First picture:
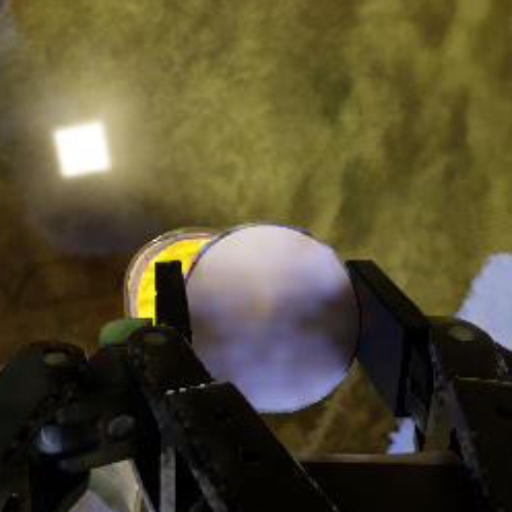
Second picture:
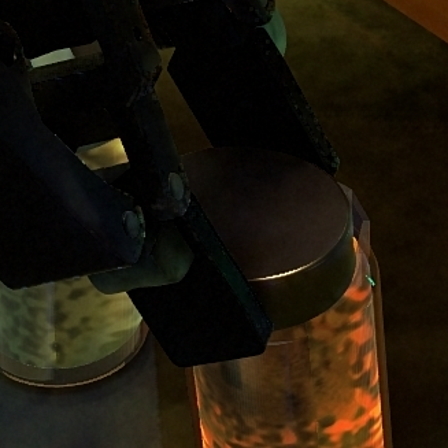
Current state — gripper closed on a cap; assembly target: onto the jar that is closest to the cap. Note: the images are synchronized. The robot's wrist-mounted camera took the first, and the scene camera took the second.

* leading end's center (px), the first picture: (261, 311)
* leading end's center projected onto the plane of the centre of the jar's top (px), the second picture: (242, 272)
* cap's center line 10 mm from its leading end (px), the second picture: (241, 222)
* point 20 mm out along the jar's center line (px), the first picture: (210, 304)
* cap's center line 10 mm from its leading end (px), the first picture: (266, 312)
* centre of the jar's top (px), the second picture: (272, 226)
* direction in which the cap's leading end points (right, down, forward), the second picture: [-0.01, 0.82, 0.57]

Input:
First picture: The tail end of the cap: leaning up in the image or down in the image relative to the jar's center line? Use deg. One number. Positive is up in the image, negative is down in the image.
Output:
0
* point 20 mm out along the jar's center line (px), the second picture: (271, 152)
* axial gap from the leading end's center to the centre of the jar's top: 3 mm
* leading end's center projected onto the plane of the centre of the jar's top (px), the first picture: (258, 311)
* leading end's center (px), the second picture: (242, 260)
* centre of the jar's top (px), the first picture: (202, 303)

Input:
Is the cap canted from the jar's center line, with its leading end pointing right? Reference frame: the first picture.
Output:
yes

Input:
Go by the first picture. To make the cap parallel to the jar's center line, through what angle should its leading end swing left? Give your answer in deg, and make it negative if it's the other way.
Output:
3
